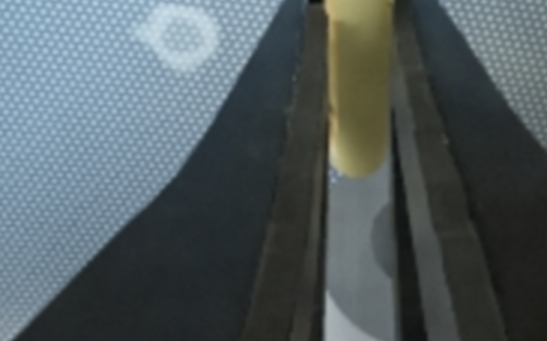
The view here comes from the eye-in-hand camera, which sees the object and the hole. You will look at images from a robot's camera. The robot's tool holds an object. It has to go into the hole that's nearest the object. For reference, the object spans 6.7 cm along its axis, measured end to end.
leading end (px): [357, 159]
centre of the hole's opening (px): [413, 239]
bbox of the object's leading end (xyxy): [330, 135, 384, 184]
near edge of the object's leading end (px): [355, 185]
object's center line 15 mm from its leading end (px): [358, 81]
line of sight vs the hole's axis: 30 degrees
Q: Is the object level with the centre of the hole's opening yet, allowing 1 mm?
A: no
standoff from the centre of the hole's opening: 19.5 mm
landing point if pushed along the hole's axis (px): [356, 243]
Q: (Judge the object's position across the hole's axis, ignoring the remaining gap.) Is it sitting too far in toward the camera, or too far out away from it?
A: Too far in toward the camera
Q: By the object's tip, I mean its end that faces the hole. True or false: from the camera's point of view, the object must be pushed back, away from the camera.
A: True
